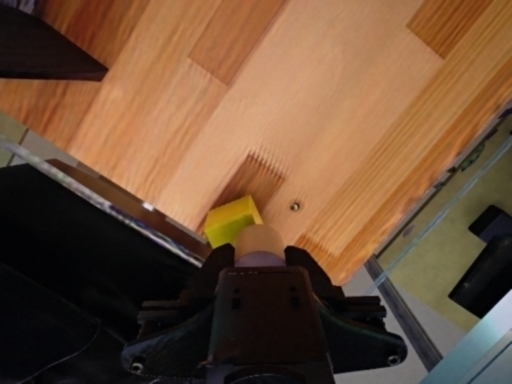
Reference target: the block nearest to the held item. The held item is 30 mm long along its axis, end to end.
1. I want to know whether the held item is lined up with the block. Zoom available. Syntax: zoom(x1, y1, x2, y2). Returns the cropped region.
zoom(160, 190, 340, 370)
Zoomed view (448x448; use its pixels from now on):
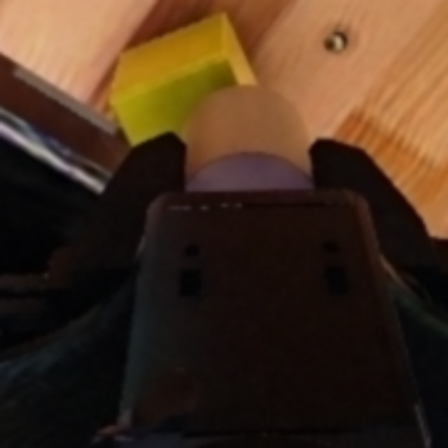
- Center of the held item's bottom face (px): [246, 141]
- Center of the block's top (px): [189, 127]
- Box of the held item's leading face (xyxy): [181, 83, 310, 197]
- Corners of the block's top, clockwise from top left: [106, 100], [224, 52], [271, 154], [156, 198]
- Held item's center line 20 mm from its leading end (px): [248, 189]
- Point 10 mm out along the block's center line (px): [188, 147]
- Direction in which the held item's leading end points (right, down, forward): [-0.01, -0.35, 0.94]
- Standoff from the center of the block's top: 6 mm
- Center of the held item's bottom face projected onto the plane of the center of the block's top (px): [245, 129]
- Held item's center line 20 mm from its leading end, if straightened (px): [249, 187]
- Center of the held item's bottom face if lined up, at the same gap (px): [189, 139]

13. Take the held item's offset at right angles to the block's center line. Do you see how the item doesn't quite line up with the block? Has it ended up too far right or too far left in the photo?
It's ended up too far right.
